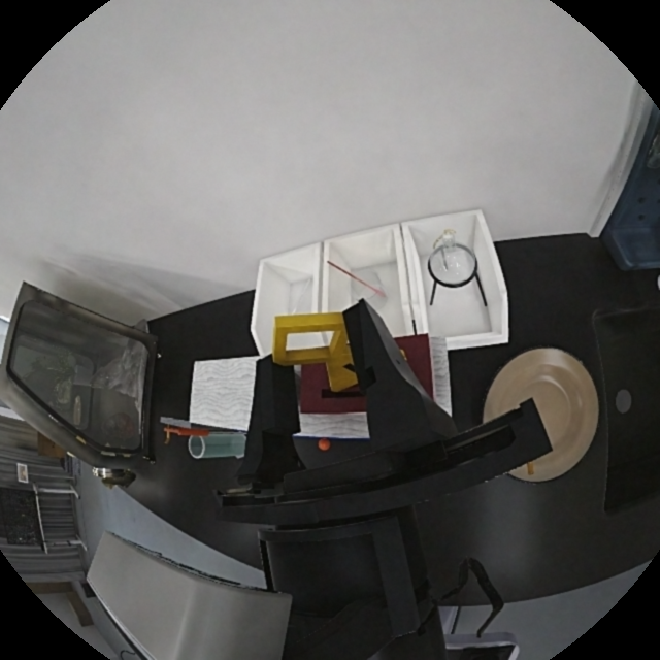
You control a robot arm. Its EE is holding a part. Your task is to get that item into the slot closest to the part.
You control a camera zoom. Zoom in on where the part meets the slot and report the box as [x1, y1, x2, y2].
[200, 240, 460, 500]
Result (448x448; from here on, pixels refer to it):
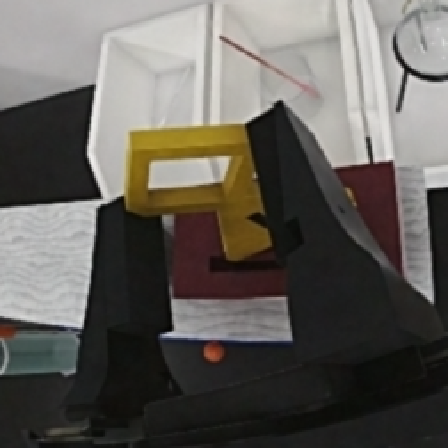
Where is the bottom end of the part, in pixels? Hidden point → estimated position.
(292, 229)
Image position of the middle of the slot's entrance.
(272, 261)
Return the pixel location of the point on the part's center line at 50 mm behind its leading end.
(228, 195)
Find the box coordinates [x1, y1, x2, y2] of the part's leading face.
[232, 192, 357, 262]
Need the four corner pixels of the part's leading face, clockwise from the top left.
(232, 248), (352, 192), (357, 207), (235, 262)
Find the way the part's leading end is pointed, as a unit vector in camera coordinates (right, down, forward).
[0.55, 0.36, 0.75]
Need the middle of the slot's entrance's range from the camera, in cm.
20.9 cm
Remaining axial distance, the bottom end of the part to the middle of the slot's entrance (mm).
4.6 mm
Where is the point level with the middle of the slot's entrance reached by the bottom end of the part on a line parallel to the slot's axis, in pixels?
(295, 231)
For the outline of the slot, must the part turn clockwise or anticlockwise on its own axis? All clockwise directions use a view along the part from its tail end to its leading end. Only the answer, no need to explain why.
Clockwise
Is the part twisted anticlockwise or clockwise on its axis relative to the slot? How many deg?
Anticlockwise, 17 degrees
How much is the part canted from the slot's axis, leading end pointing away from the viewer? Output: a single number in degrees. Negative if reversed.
-10
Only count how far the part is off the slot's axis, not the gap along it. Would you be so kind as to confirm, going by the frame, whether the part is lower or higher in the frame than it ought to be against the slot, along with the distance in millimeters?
Higher, 15.8 mm
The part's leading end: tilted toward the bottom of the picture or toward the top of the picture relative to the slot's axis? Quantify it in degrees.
Down, 1 degree
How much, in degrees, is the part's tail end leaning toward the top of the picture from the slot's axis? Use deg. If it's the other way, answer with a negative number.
1
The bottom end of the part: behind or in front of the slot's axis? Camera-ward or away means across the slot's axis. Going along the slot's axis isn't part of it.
In front
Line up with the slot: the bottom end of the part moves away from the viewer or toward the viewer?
Away
